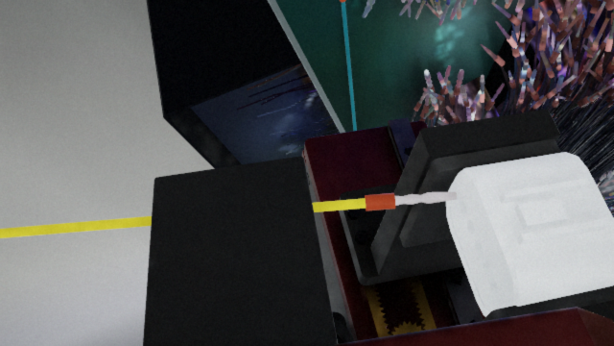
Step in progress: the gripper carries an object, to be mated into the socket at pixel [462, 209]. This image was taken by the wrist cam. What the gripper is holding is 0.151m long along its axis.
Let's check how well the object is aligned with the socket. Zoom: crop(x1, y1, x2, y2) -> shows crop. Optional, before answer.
crop(310, 100, 490, 280)
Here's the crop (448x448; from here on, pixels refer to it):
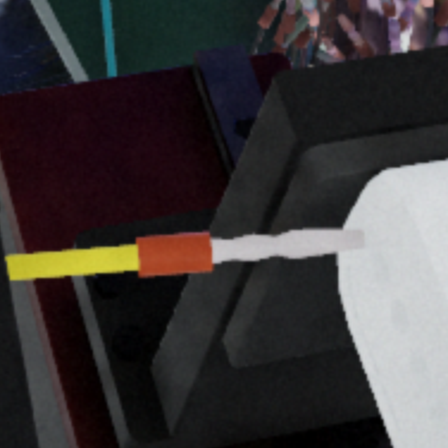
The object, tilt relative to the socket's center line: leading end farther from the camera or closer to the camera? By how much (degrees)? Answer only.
closer, 11.9°
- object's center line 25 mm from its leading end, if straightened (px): [55, 291]
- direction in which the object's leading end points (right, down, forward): [1.00, -0.08, -0.03]
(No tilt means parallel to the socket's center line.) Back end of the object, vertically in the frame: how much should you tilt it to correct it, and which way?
5.0°, down
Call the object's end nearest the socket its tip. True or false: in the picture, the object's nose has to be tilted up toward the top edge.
True
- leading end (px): [363, 238]
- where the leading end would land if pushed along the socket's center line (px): [380, 235]
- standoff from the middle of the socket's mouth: 1 mm
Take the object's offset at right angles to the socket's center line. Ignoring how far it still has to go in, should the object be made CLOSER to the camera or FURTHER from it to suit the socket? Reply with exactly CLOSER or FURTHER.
FURTHER
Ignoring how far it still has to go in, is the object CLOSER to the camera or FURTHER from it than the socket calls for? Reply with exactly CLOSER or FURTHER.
CLOSER
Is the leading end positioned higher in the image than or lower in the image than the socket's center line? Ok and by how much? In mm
higher, 3 mm
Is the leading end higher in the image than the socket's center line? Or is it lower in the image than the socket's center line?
higher
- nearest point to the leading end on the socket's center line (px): [361, 274]
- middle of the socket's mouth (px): [378, 271]
